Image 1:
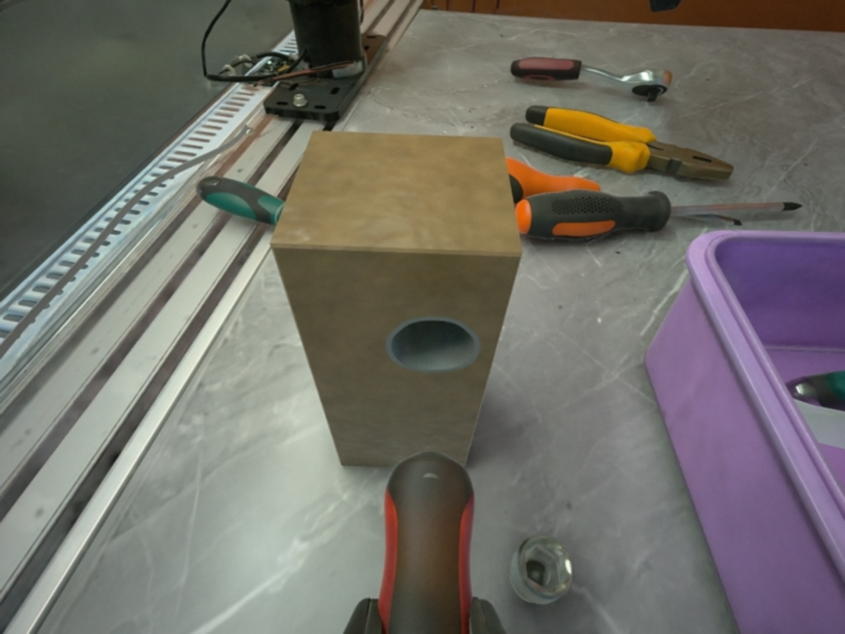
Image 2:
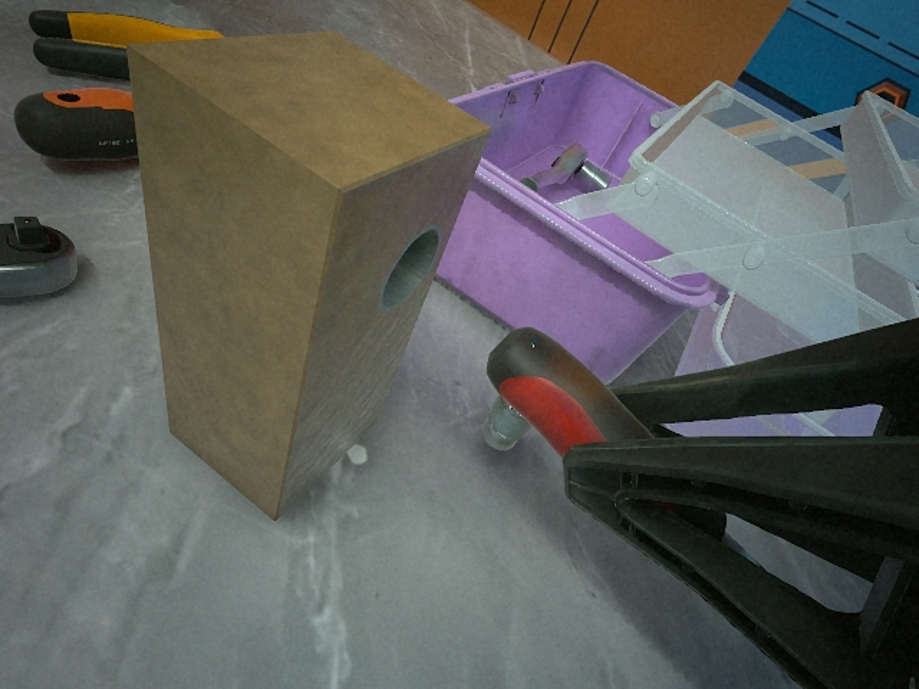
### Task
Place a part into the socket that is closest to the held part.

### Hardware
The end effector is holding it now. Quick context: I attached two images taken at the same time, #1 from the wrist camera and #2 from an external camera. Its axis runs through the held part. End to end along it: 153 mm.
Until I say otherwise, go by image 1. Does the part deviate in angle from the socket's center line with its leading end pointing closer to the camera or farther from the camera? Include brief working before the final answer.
If it were straight, the part would be seen about 68° from end-on
It's seen about 80° from end-on
Its rear end leans 80 - 68 = 12° farther from the camera, so its leading end points closer to the camera
Final answer: Closer
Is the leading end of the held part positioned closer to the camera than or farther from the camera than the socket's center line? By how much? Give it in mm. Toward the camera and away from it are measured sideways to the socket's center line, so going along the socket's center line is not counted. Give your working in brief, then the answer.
Image 1: leading end at x=431, y=454, socket at x=433, y=347
Image 2: leading end at x=500, y=341, socket at x=411, y=269
Let g be the gap along the axis, d the offset away from image 1's camera, and s the offset to the right in image 1
s ≈ -0.2 mm
In image 1 it looks 24.9 mm out along the axis: 0.81 g + 0.58 d = 24.9
In image 2 it looks 1.9 mm across the axis (down is positive): 0.75 d - 0.66 s = 1.9
Solving: g = 29.1 mm, d = 2.4 mm
Final answer: Farther, 2.4 mm
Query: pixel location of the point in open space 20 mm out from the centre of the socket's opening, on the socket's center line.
x=432, y=415
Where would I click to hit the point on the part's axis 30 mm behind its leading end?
x=425, y=609
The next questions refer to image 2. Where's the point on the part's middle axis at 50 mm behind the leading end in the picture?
x=646, y=484
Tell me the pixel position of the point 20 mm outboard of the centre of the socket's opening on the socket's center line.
x=475, y=313
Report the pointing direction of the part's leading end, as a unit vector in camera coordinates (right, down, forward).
[-0.71, -0.70, 0.04]
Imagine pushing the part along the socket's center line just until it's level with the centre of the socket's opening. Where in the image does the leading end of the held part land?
x=409, y=276
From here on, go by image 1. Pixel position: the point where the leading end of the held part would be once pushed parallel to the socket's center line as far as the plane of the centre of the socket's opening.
x=432, y=352
